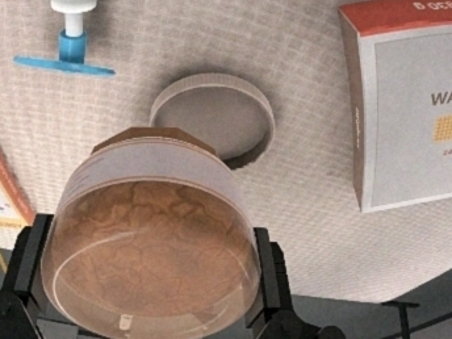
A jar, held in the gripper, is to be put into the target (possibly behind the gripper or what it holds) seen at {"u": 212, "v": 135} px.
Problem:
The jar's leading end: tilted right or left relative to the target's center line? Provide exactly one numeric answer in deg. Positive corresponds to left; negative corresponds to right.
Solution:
4

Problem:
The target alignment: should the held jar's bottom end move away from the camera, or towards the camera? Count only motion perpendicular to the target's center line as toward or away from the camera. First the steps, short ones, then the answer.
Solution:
Leading end at [154, 193], target at [212, 135]
Gap along the axis ≈ 62.6 mm
Pushed straight in, it lands at [162, 111]
Its miss has a component of 22.2 px towards the camera
Scale that way ≈ 1.16 px/mm
Offset = 22.2 / 1.16 = 19.1 mm
=> Away

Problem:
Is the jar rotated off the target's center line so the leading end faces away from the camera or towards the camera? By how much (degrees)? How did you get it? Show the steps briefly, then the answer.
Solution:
If it were straight, the jar would be seen about 55° from end-on
It's seen about 39° from end-on
Its back end leans 55 - 39 = 16° towards the camera, so its leading end points away from the camera
=> Away, 16°
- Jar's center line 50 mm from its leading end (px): [149, 274]
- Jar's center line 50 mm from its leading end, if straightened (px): [143, 290]
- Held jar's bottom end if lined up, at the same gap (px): [214, 216]
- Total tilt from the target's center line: 16°
